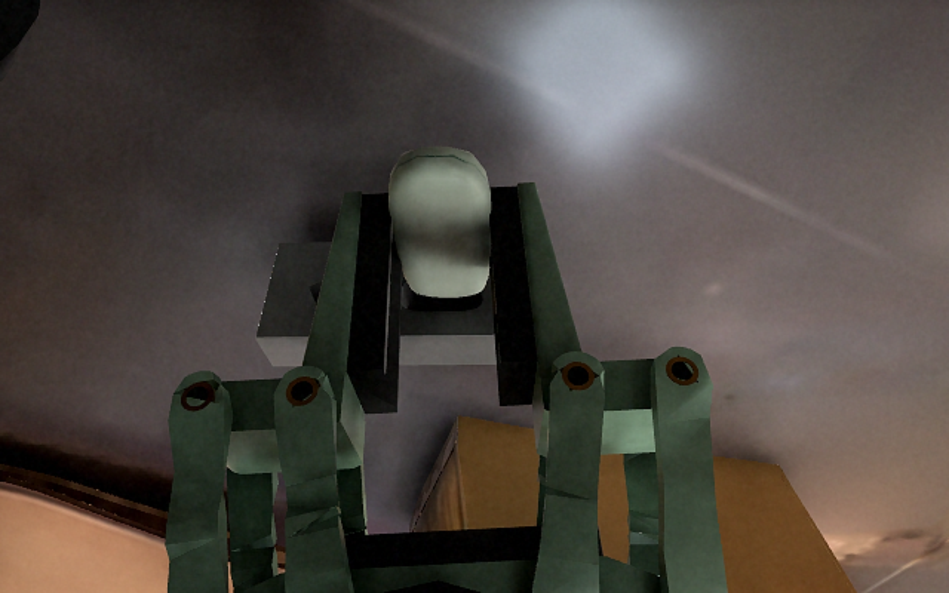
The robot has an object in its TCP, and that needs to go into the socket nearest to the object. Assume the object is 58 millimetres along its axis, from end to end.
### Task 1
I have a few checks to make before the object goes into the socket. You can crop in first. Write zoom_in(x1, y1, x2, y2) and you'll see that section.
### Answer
zoom_in(260, 100, 560, 400)
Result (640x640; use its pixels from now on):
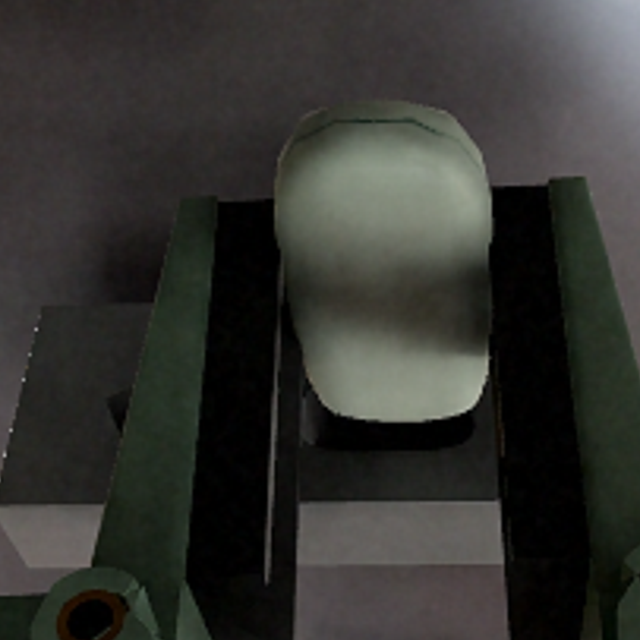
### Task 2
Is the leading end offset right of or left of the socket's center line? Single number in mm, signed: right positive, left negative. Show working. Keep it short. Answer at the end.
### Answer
Leading end at (403, 410), socket at (388, 413)
Gap along the axis ≈ 6.6 mm
Pushed straight in, it lands at (405, 435)
Its miss has a component of 14.9 px right
Scale that way ≈ 6.78 px/mm
Offset = 14.9 / 6.78 = 2.2 mm
=> +2.2
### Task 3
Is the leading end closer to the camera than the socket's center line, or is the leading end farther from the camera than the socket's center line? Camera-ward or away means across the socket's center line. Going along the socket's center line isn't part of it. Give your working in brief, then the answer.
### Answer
Leading end at (403, 410), socket at (388, 413)
Gap along the axis ≈ 6.6 mm
Pushed straight in, it lands at (405, 435)
Its miss has a component of 24.1 px closer to the camera
Scale that way ≈ 5.58 px/mm
Offset = 24.1 / 5.58 = 4.3 mm
=> closer
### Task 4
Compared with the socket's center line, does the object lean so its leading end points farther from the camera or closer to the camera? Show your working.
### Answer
Leading end at (403, 410)
50 mm back along its center line: (379, 173)
If it were straight, that would be at (373, 149)
The difference has a component of 23.6 px closer to the camera
At about 6.47 px/mm, that's 23.6 / 6.47 = 3.6 mm
Its back end leans asin(3.6 / 50) = 4° that way, so its leading end points farther from the camera
=> farther
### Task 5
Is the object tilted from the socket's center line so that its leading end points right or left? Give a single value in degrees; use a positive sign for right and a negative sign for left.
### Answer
0
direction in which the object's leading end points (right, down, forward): [0.01, 0.51, 0.86]
